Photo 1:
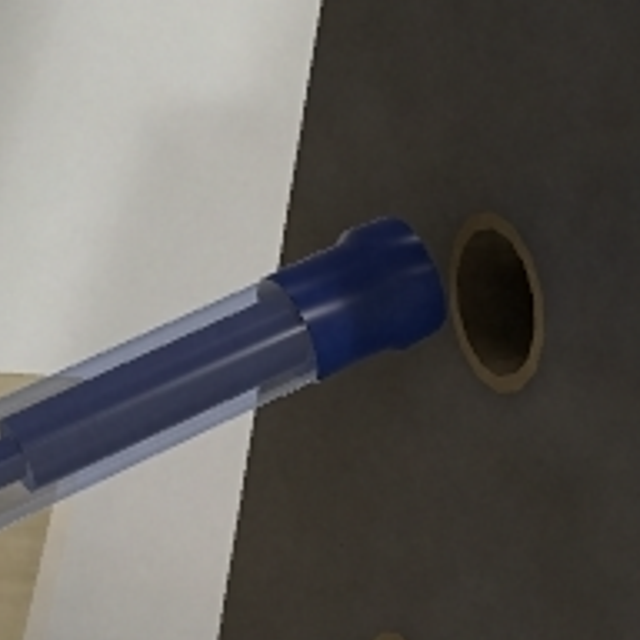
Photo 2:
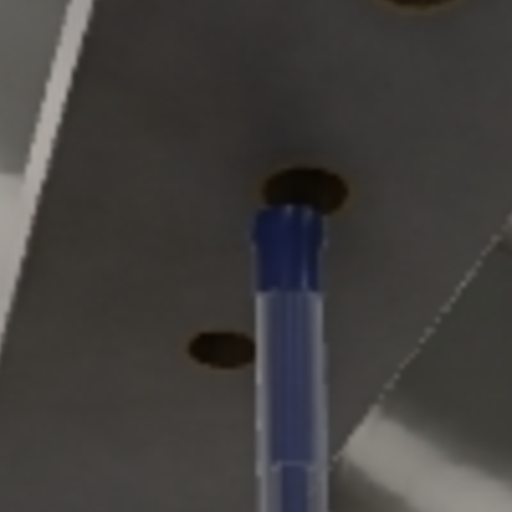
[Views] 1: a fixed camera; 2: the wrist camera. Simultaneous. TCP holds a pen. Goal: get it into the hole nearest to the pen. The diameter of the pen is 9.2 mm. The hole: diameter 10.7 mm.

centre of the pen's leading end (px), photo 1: [410, 273]
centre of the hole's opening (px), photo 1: [494, 302]
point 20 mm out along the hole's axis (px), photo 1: [234, 343]
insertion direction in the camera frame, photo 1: [0.84, -0.13, 0.52]
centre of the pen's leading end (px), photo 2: [287, 218]
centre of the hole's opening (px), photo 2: [305, 193]
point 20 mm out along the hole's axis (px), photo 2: [304, 331]
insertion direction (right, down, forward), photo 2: [-0.03, -0.72, 0.69]
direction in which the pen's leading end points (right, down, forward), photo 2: [-0.04, -0.88, 0.47]
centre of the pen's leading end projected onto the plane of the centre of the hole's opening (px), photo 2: [288, 181]
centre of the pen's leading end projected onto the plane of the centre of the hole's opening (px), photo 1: [481, 263]

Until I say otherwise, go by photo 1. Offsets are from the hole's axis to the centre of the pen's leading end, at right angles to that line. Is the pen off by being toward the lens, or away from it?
Away from the lens, 1.1 mm.

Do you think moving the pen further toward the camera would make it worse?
No

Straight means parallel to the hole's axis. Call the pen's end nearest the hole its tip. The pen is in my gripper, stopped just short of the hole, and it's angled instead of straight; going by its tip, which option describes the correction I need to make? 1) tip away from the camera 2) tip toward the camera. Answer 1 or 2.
1

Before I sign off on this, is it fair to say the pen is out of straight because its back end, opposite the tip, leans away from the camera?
Yes

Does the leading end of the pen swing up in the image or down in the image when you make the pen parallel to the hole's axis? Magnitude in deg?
down, 15.1°

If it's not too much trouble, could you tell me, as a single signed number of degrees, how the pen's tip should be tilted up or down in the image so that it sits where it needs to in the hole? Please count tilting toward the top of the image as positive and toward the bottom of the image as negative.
-15.1°
